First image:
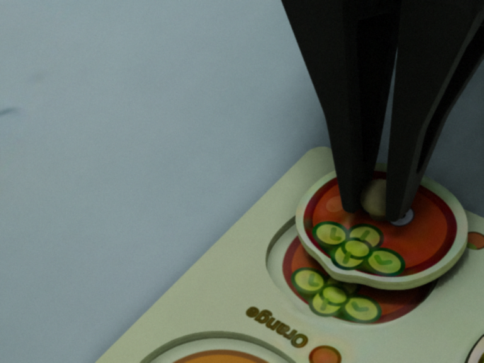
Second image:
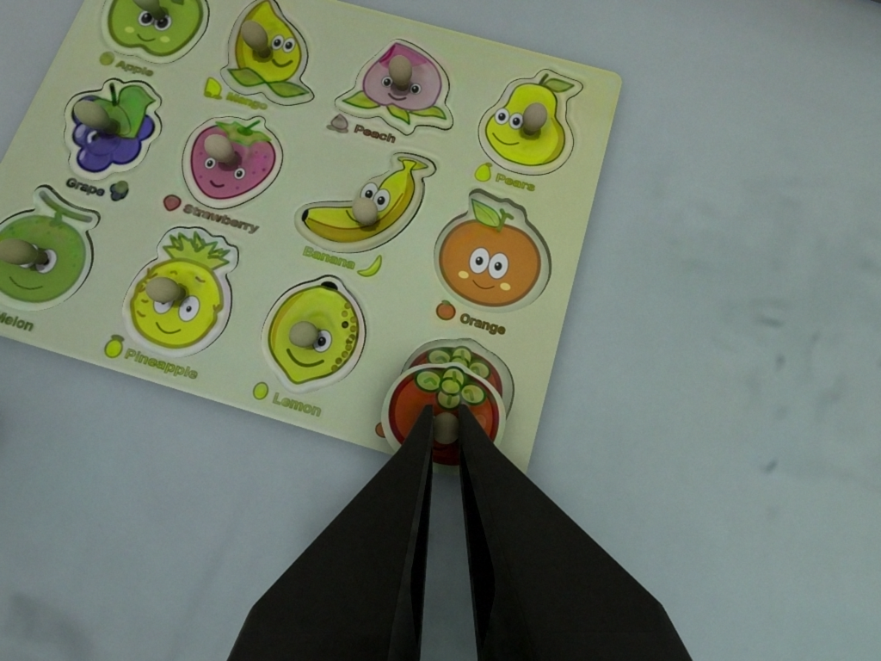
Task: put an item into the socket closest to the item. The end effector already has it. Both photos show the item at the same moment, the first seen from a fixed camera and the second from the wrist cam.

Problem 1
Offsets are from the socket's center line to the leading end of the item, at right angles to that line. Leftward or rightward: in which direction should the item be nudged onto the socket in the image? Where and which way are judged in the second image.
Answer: Rightward
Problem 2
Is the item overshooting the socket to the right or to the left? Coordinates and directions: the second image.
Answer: left
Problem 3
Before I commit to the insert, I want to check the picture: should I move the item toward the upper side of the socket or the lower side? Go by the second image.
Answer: Move it toward the upper side in the picture.
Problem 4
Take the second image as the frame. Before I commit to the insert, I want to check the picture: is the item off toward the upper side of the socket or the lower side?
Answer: It's off toward the lower side in the picture.
